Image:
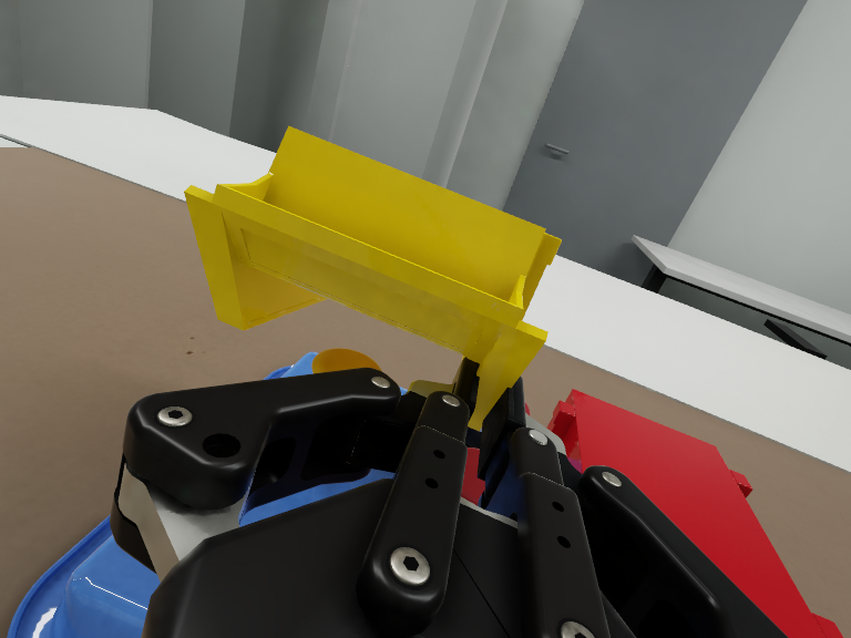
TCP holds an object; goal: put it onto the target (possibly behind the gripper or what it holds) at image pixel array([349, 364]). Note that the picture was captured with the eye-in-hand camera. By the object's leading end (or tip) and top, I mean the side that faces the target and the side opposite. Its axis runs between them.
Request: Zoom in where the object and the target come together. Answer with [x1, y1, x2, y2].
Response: [110, 100, 560, 550]
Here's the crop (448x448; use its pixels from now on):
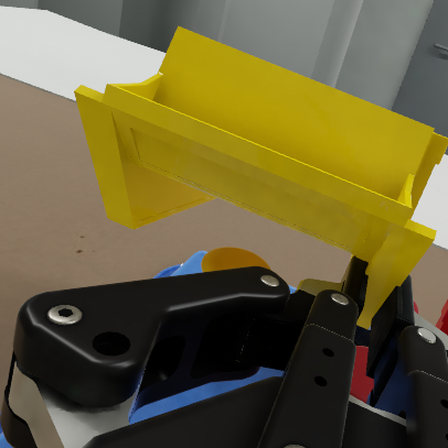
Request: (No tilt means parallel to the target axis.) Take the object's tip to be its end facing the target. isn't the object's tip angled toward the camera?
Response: yes
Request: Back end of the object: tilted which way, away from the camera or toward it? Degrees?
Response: Away from the camera, 12°
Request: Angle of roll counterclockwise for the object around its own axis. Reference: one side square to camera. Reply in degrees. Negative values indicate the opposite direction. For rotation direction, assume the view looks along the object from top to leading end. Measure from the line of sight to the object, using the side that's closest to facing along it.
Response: -7
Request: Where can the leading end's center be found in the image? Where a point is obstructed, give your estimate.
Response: x=274, y=235
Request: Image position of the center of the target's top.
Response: x=238, y=263
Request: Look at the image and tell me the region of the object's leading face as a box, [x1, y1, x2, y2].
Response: [105, 183, 369, 331]
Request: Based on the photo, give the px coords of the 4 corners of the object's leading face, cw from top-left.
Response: x=105, y=219, x=224, y=183, x=369, y=244, x=367, y=331
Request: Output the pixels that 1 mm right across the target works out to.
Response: 1.8
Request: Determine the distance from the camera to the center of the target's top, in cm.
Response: 25.3 cm
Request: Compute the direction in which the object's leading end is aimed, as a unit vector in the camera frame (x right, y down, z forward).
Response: [-0.37, 0.91, 0.21]
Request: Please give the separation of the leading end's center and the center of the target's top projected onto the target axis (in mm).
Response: 23.5
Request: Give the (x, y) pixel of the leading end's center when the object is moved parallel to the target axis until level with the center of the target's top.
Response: x=263, y=270
